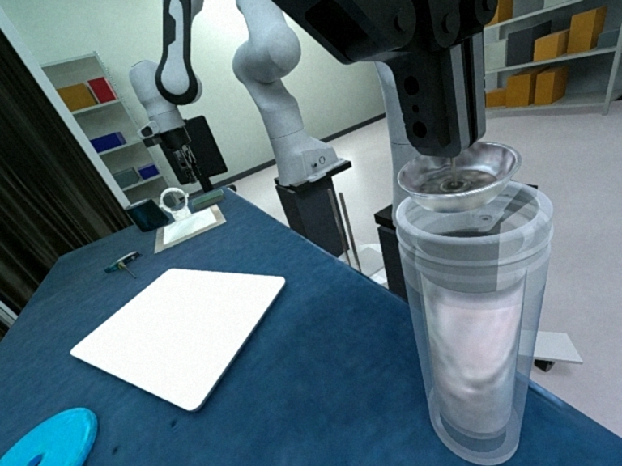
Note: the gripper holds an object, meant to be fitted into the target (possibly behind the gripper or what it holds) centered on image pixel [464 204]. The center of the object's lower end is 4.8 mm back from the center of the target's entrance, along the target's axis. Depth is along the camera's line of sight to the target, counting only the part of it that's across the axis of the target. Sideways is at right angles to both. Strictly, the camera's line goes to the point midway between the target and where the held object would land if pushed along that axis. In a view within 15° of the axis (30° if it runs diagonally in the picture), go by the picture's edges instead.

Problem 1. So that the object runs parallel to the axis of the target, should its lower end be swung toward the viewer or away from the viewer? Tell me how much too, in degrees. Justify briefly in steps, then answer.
Lower end at [455, 195]
10 mm back along its center line: [454, 176]
If it were straight, that would be at [455, 174]
The difference has a component of 1.0 px toward the viewer
At about 0.86 px/mm, that's 1.0 / 0.86 = 1.2 mm
Its upper end leans asin(1.2 / 10) = 7° that way, so its lower end points away from the viewer
Answer: Toward, 7°
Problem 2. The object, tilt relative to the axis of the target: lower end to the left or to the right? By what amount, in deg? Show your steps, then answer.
Lower end at [455, 195]
10 mm back along its center line: [454, 176]
If it were straight, that would be at [455, 174]
The difference has a component of 1.3 px to the left
At about 2.54 px/mm, that's 1.3 / 2.54 = 0.5 mm
Its upper end leans asin(0.5 / 10) = 3° that way, so its lower end points to the right
Answer: Right, 3°
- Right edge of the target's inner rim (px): [538, 200]
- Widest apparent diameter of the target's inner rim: 134 px
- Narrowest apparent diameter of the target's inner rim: 55 px
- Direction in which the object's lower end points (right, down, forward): [0.36, 0.77, 0.53]
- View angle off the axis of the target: 62°
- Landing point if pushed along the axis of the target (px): [456, 204]
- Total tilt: 7°
